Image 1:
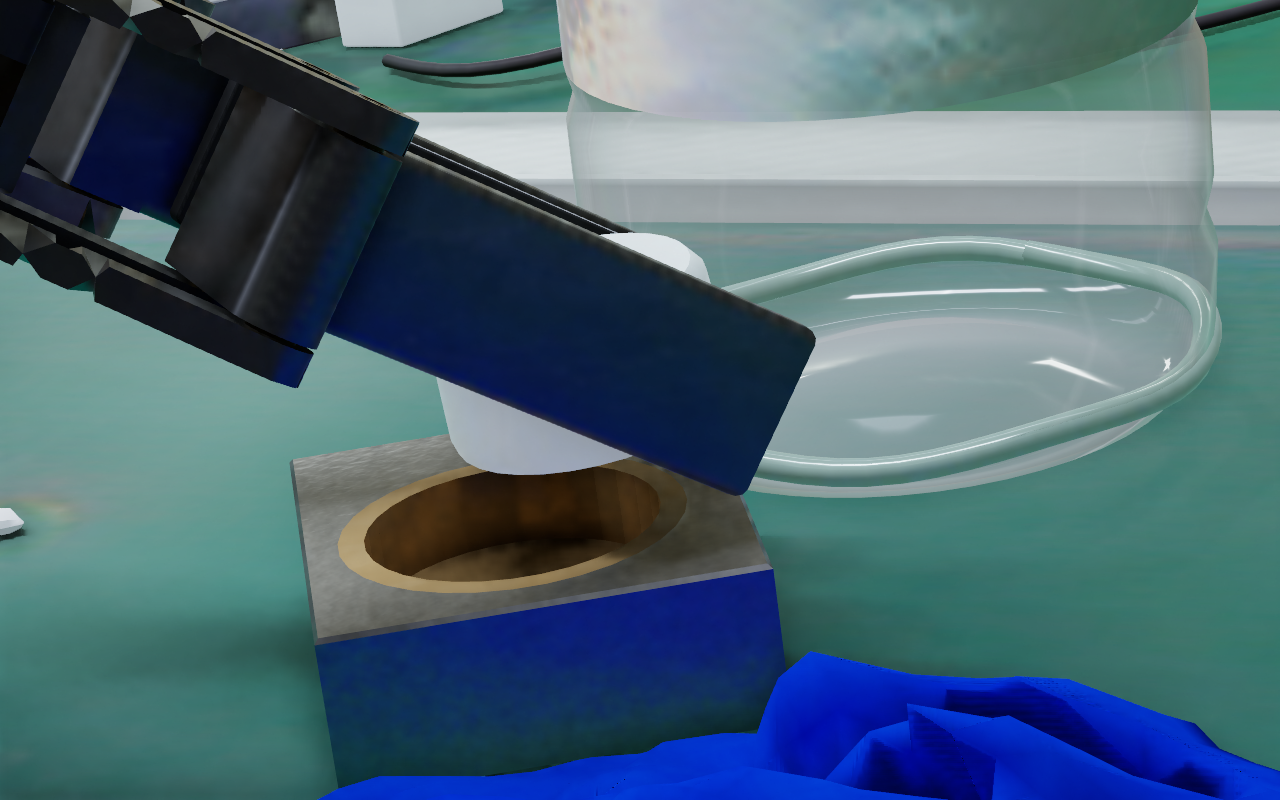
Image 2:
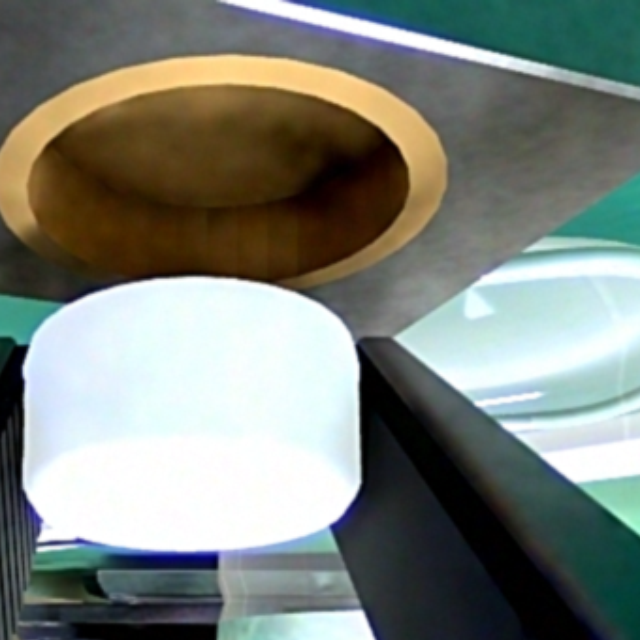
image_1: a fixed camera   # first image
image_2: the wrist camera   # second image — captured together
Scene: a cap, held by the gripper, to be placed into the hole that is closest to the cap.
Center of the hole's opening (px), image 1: x=512, y=521
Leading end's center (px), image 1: x=594, y=412
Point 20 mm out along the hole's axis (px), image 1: x=489, y=369
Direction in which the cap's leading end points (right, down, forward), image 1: [0.23, 0.90, 0.36]
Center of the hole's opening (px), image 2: x=215, y=206
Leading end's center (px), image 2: x=189, y=363
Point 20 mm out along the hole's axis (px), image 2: x=211, y=402
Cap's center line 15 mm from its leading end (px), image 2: x=189, y=493
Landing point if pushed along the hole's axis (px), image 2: x=191, y=262
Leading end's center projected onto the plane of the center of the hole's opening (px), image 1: x=607, y=500
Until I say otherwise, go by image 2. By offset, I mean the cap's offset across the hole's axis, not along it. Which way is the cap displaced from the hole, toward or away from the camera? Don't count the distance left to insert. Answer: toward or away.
away
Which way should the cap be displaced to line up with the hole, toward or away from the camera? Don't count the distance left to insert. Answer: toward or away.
toward
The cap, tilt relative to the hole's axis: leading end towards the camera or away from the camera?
Away
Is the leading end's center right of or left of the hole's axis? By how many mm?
Left, 2.4 mm
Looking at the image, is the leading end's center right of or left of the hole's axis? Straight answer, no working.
Left
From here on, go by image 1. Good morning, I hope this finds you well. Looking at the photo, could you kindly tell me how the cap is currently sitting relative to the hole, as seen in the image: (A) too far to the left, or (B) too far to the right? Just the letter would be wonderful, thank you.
B
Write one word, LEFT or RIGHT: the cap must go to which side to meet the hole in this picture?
LEFT
